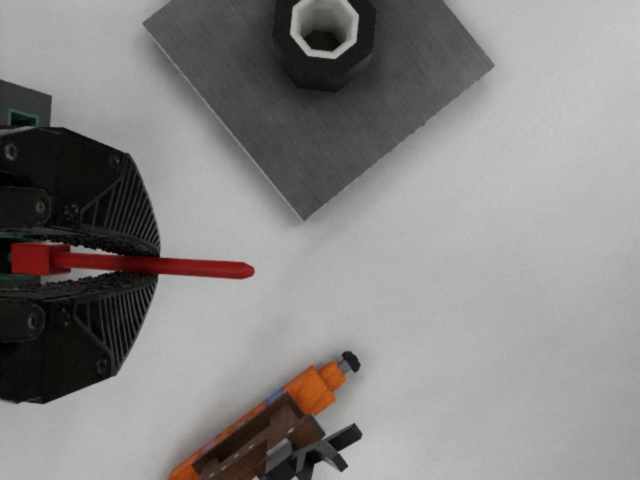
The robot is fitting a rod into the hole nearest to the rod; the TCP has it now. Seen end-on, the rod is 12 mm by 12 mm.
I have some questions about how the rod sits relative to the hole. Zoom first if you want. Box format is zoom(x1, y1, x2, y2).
zoom(0, 200, 110, 310)
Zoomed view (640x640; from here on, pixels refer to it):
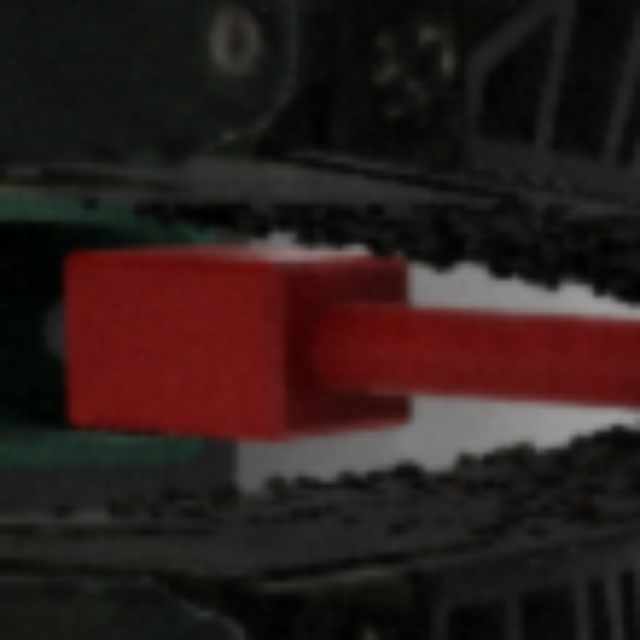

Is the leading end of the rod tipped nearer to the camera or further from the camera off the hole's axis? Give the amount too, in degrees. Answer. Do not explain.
5.5° nearer

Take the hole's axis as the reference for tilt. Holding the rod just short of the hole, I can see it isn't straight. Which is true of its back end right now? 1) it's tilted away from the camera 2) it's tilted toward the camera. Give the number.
1

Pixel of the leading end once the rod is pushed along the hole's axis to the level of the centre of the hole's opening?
(25, 326)

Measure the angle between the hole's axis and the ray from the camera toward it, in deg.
33.0

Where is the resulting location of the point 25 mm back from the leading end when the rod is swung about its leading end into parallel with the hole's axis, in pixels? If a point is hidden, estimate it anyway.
(296, 345)

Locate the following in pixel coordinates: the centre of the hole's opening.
(87, 331)

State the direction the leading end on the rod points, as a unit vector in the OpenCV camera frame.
[-0.93, -0.03, 0.38]

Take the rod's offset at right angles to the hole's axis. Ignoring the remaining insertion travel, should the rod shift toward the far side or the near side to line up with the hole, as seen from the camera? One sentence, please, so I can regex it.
It should shift toward the far side.

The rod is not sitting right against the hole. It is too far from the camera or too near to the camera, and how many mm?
Too near to the camera, by 5 mm.

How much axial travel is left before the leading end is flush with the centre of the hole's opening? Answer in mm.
5 mm

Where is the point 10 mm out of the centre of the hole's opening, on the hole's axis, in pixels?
(175, 338)

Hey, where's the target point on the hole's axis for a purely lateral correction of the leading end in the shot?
(127, 334)

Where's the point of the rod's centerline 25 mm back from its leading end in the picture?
(326, 345)

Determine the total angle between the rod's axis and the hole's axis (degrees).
5.5
